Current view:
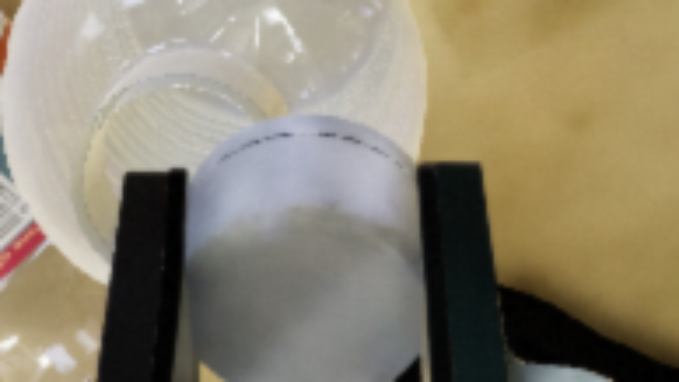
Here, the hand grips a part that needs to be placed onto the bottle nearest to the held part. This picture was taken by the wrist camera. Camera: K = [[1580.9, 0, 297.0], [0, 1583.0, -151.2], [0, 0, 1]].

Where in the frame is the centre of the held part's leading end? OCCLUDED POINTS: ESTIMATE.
[308, 214]

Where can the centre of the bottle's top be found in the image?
[179, 182]

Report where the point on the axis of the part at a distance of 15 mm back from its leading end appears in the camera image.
[305, 309]

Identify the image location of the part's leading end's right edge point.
[432, 215]

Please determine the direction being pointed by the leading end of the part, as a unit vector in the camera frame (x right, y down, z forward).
[0.03, -0.42, 0.91]

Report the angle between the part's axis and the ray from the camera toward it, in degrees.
38°

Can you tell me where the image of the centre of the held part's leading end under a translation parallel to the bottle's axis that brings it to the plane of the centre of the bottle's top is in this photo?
[310, 179]

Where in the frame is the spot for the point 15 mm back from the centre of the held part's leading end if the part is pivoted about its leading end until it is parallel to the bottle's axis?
[305, 256]

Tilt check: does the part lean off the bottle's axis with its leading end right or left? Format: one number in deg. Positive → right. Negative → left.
0

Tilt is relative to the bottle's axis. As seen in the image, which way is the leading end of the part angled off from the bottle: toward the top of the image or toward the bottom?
top

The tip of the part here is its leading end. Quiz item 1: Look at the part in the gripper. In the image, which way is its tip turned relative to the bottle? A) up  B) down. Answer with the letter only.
A
